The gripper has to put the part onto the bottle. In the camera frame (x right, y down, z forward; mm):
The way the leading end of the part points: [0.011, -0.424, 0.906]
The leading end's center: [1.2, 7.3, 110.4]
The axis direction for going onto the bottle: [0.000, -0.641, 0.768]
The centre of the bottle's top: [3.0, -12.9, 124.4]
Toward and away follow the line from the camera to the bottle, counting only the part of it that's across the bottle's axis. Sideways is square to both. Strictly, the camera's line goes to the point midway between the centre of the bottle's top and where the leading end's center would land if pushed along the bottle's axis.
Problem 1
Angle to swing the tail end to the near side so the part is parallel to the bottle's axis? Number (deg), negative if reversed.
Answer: -15

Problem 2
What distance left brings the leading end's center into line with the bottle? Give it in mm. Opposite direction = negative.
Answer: -2

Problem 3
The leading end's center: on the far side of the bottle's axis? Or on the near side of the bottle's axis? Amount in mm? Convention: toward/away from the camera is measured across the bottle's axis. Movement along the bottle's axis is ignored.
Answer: far side, 6 mm
